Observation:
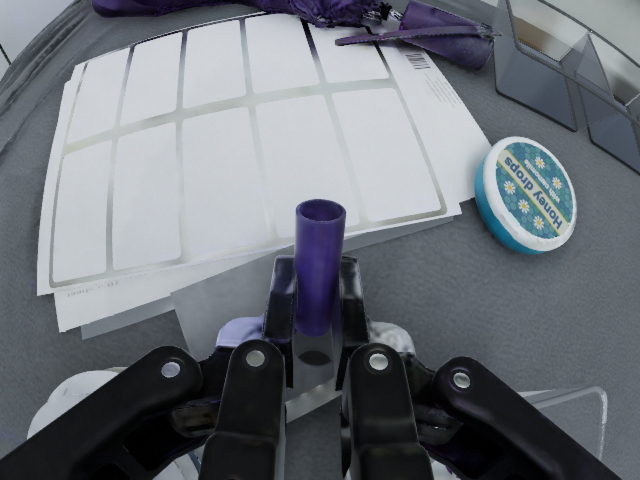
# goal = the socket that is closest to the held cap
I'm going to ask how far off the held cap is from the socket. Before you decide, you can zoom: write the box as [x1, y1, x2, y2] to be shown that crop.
[180, 200, 440, 460]
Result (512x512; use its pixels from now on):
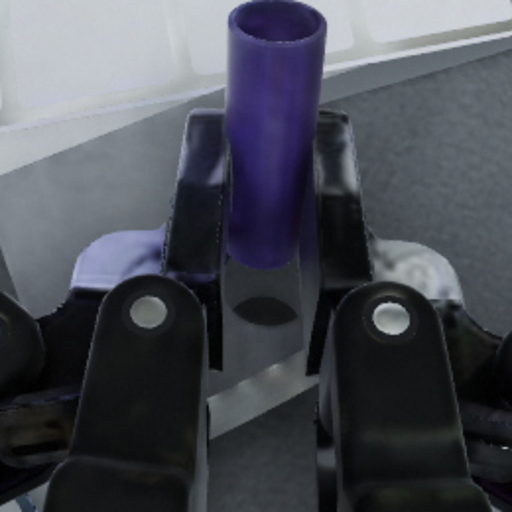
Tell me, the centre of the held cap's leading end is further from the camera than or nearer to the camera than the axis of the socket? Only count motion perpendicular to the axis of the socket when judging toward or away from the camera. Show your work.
Leading end at (262, 240), socket at (268, 282)
Gap along the axis ≈ 3.1 mm
Pushed straight in, it lands at (262, 247)
Its miss has a component of 33.7 px further from the camera
Scale that way ≈ 4.87 px/mm
Offset = 33.7 / 4.87 = 6.9 mm
=> Further
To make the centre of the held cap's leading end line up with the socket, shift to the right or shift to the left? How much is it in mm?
1.7 mm right
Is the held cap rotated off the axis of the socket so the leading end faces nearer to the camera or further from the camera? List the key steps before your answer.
If it were straight, the held cap would be seen about 28° from end-on
It's seen about 42° from end-on
Its rear end leans 42 - 28 = 14° further from the camera, so its leading end points nearer to the camera
=> Nearer
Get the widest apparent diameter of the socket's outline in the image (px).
95
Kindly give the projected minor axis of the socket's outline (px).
85
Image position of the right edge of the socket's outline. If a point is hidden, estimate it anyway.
(315, 286)
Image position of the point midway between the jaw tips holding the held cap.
(268, 160)
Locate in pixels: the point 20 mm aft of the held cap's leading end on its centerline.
(268, 157)
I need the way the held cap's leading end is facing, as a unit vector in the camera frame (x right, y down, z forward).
[-0.06, 0.83, 0.55]
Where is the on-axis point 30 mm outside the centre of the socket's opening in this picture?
(277, 196)
